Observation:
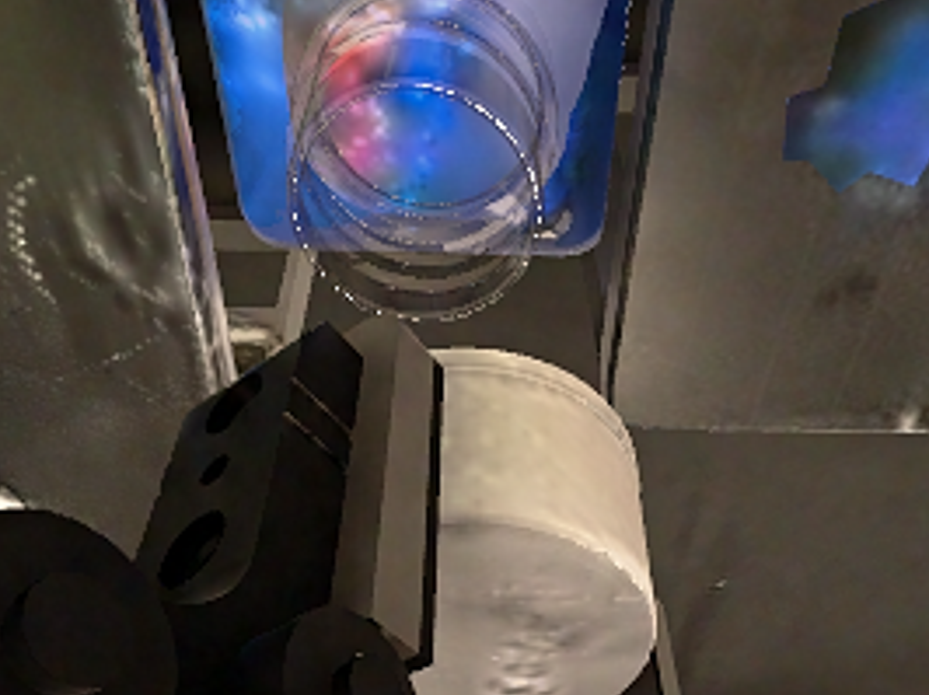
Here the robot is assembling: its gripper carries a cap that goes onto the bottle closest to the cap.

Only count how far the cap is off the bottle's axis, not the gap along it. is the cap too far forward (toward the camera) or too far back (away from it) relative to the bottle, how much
too far back, 17 mm

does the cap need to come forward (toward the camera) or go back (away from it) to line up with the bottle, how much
forward, 17 mm

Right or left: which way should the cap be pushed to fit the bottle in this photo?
It should be pushed to the left.

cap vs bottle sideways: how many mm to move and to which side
6 mm, left
